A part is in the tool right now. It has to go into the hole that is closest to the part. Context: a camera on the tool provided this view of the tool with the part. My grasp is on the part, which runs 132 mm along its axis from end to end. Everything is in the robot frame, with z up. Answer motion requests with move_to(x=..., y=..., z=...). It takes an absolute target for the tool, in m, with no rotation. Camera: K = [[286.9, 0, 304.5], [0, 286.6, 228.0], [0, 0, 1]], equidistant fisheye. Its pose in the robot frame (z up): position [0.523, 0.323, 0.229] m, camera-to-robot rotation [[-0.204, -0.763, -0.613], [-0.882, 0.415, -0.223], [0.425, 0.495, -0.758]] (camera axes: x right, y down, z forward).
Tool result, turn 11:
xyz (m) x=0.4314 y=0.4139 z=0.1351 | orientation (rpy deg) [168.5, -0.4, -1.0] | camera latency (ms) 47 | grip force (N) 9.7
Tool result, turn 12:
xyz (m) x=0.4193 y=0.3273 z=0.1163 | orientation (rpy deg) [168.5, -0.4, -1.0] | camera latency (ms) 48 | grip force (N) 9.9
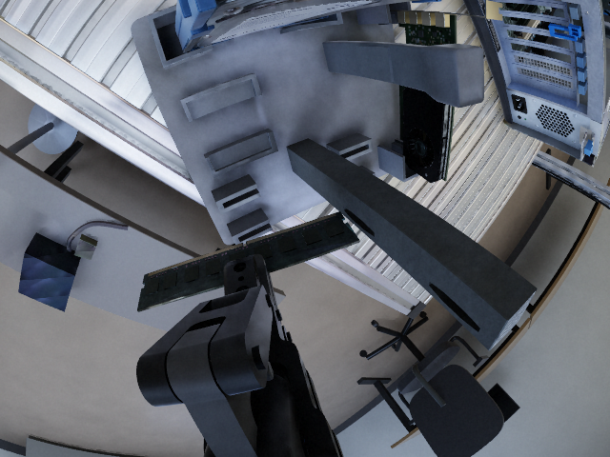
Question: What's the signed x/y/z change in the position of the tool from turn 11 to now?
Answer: x=-0.0121 y=-0.0866 z=-0.0188
